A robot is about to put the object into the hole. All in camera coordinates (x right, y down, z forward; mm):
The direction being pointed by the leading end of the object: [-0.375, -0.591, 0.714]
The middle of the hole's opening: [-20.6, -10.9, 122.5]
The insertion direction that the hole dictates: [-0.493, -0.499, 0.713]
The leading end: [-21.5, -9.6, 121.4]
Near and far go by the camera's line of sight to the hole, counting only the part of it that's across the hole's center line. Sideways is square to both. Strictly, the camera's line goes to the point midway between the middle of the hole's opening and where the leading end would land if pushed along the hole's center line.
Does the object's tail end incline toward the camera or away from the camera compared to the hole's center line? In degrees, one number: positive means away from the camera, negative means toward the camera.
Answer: 0

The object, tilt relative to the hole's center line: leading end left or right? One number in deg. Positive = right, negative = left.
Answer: 9

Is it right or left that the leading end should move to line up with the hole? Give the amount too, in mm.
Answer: 2 mm right
